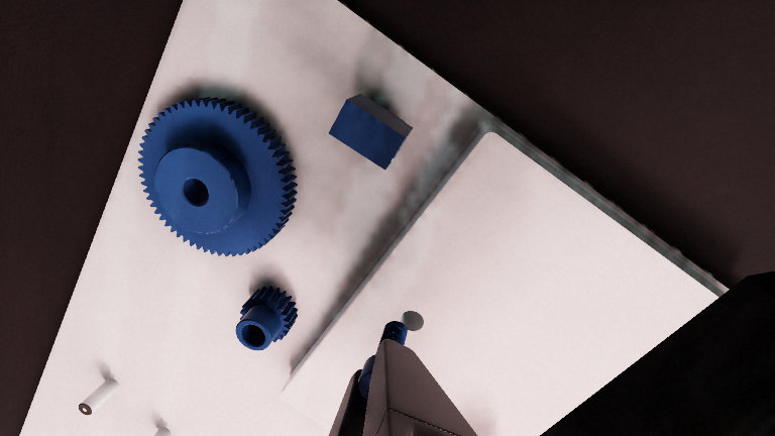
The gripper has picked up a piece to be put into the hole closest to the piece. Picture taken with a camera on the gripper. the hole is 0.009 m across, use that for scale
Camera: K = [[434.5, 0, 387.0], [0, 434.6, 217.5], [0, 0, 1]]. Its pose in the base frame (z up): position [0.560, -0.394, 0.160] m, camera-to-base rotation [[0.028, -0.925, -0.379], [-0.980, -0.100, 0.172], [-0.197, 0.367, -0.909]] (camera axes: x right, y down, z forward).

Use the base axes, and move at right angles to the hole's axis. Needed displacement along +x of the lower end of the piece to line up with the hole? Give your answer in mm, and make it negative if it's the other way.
-7.4

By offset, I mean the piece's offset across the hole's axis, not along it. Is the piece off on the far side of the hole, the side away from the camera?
No

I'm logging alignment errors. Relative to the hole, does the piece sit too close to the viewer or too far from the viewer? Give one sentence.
It sits too close to the viewer.

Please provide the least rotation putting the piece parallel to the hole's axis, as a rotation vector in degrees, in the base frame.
[0, 0, 0]

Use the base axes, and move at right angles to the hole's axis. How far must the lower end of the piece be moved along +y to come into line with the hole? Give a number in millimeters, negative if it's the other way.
-3.5

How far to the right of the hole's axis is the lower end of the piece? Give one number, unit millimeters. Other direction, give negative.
-4.7

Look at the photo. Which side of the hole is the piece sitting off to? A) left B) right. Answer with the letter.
A

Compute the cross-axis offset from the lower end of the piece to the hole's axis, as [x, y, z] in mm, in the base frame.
[-7.4, -3.5, 0.0]

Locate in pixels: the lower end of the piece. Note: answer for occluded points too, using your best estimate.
(396, 330)

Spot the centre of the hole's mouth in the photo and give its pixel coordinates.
(411, 321)

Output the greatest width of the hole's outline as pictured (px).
24 px

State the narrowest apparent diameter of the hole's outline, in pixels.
19 px

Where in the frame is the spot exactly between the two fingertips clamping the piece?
(383, 365)

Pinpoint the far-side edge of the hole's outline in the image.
(409, 330)

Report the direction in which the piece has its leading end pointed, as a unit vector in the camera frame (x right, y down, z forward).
[0.19, -0.37, 0.91]

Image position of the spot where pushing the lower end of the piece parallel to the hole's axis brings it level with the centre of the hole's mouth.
(403, 303)

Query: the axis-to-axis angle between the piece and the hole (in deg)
0°
